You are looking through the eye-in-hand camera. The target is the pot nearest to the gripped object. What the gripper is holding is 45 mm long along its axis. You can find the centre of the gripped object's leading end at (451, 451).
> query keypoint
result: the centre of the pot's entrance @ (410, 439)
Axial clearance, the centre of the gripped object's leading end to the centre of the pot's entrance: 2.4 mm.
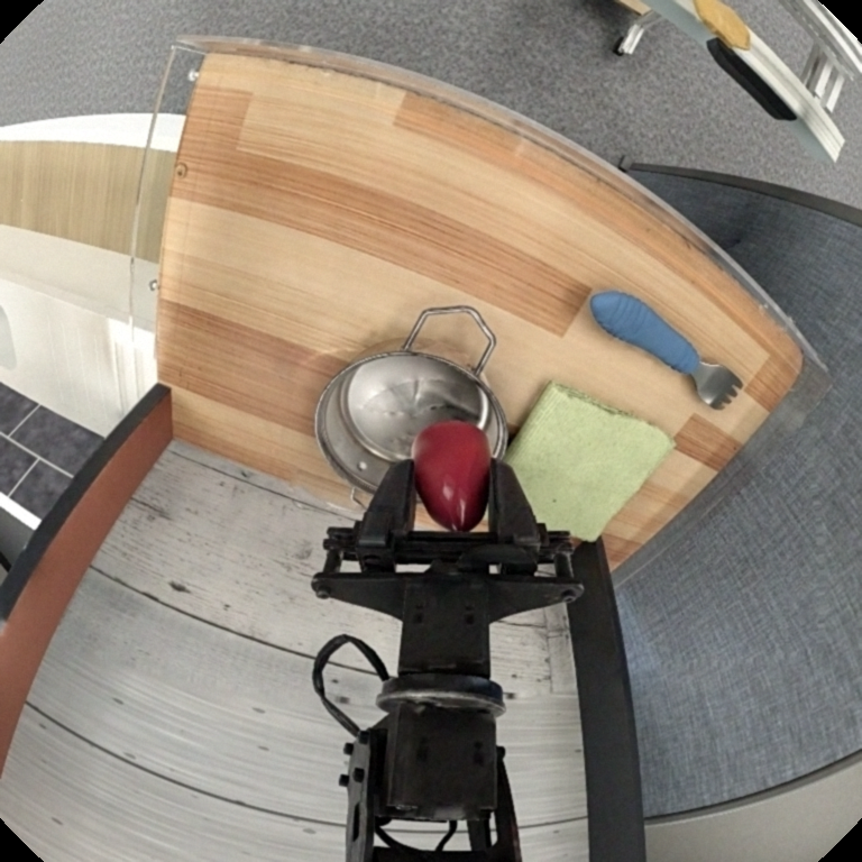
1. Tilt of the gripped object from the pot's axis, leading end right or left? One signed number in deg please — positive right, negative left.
-0.6
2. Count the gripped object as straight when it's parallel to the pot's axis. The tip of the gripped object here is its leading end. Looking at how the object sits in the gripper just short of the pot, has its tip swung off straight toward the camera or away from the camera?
Its tip has swung 4.0° toward the camera.
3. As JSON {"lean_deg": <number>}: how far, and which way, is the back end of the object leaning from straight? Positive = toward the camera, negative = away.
{"lean_deg": -4.0}
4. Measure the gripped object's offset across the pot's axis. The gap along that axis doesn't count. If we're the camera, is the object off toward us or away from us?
away from us
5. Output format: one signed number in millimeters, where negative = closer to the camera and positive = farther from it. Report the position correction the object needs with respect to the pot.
-3.7
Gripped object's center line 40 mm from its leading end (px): (450, 516)
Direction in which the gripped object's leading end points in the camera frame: [0.05, -0.67, 0.74]
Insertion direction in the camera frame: [0.05, -0.61, 0.79]
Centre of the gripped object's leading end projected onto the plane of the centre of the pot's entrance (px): (451, 448)
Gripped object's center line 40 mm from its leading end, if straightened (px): (450, 512)
